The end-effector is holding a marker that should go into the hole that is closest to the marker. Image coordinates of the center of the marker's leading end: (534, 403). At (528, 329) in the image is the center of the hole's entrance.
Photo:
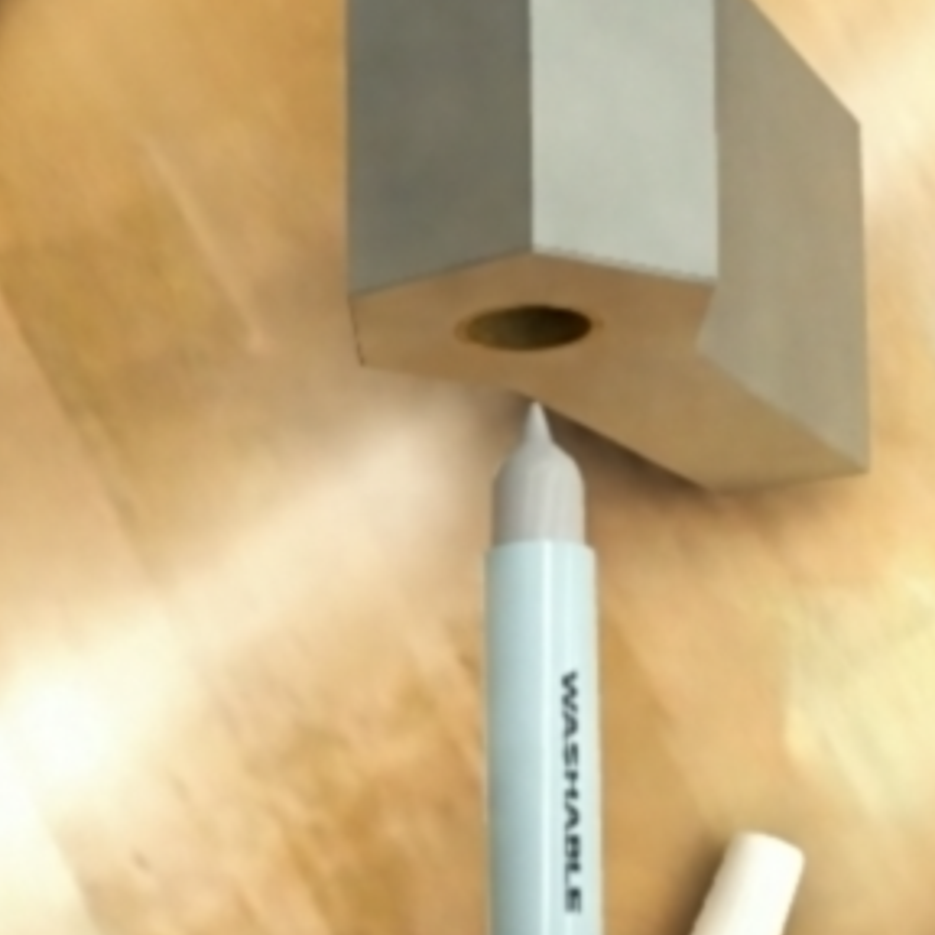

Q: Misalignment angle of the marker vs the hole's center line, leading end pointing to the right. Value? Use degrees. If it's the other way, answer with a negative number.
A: -0.1
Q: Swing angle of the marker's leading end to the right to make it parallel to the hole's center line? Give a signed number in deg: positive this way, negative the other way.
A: +0.1
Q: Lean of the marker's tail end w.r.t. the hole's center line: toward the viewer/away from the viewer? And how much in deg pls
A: 2.2° toward
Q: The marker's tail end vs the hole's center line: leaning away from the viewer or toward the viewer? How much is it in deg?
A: 2.2° toward
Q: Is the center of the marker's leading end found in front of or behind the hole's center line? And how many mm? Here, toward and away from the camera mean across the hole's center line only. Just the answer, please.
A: 4 mm in front
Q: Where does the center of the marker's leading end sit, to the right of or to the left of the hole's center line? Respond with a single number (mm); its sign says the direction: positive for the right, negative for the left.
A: +1
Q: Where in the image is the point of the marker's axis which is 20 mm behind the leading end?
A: (537, 610)
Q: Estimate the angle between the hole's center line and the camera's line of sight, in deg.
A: 70.3
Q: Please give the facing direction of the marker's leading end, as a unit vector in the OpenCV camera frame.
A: [0.00, -0.99, 0.13]
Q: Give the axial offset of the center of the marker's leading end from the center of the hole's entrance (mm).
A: 9
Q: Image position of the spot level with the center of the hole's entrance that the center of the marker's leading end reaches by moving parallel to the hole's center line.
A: (533, 313)
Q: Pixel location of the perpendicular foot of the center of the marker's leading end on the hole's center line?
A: (529, 416)
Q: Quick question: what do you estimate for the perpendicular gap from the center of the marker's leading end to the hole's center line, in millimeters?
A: 4
